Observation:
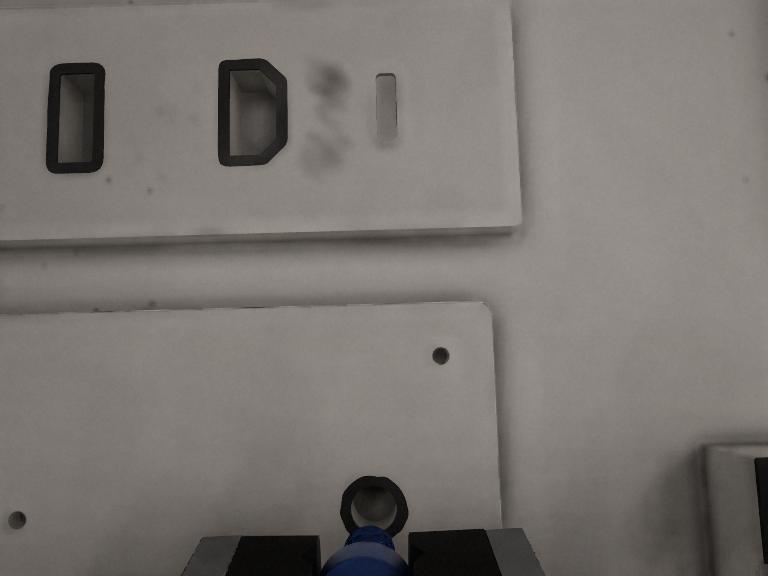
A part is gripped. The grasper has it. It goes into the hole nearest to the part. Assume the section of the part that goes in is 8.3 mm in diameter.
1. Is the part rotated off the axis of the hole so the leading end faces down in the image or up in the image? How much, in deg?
Down, 1.3°
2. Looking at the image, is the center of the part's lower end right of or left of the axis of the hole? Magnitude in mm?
Left, 0.2 mm
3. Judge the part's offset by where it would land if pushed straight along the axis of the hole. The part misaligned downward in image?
Yes
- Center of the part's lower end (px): (369, 551)
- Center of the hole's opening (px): (373, 509)
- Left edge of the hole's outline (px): (350, 509)
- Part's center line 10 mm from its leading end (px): (367, 568)
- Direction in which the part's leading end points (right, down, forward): [0.00, 0.14, 0.99]
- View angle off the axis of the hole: 11.7°
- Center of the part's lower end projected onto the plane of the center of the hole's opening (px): (372, 521)
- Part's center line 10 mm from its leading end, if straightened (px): (367, 570)
